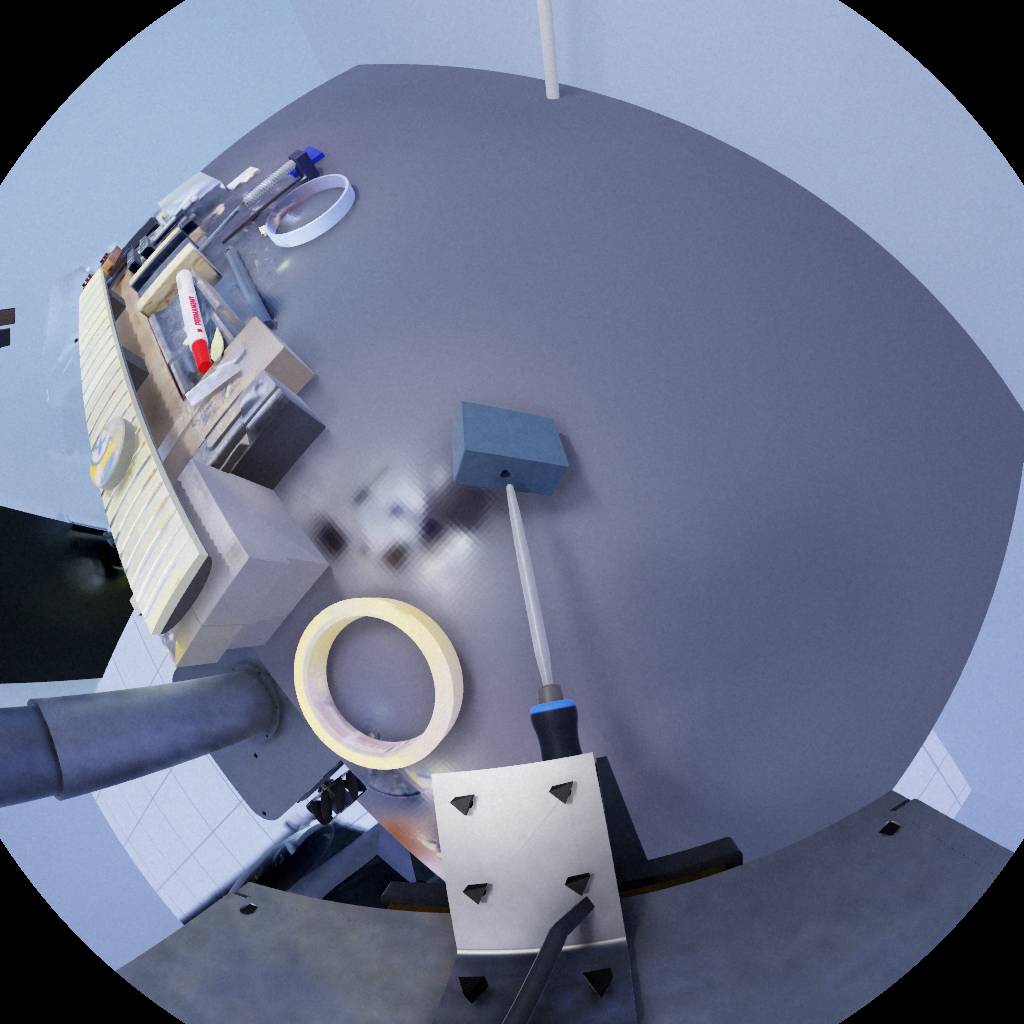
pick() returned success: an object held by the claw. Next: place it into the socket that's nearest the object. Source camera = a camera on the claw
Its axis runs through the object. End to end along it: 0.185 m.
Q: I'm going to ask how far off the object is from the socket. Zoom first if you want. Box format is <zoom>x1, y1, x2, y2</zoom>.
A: <zoom>470, 450, 570, 550</zoom>
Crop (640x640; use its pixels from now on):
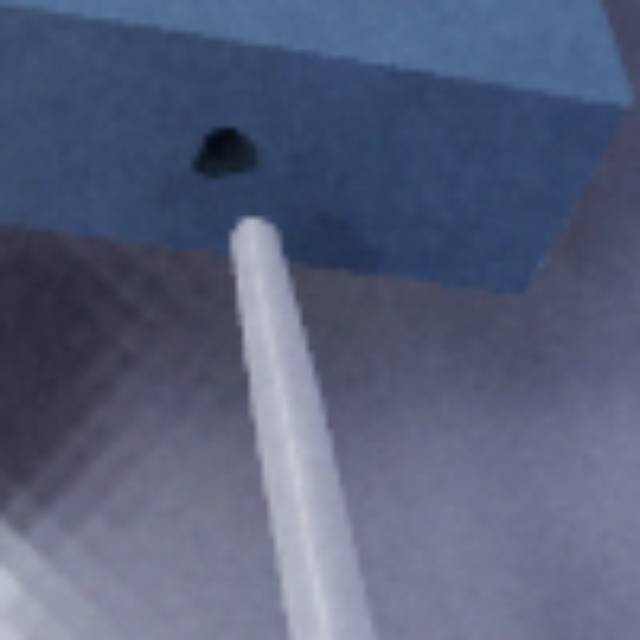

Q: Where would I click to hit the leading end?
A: (250, 230)

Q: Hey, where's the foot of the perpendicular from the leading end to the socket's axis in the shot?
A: (245, 237)

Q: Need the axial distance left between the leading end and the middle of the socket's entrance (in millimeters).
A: 9 mm

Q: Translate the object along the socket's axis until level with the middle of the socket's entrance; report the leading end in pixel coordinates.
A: (236, 148)

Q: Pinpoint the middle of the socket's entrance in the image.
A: (231, 155)

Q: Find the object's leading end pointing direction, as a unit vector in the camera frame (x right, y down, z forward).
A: [-0.17, -0.86, 0.48]

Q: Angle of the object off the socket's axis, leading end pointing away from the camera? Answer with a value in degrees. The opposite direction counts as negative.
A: -11

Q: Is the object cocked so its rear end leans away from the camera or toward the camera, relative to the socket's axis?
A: Away

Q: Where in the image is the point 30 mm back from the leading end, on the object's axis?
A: (321, 592)

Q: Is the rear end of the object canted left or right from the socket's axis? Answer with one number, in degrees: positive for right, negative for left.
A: 1

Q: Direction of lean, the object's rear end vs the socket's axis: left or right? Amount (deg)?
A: Right, 1 degree
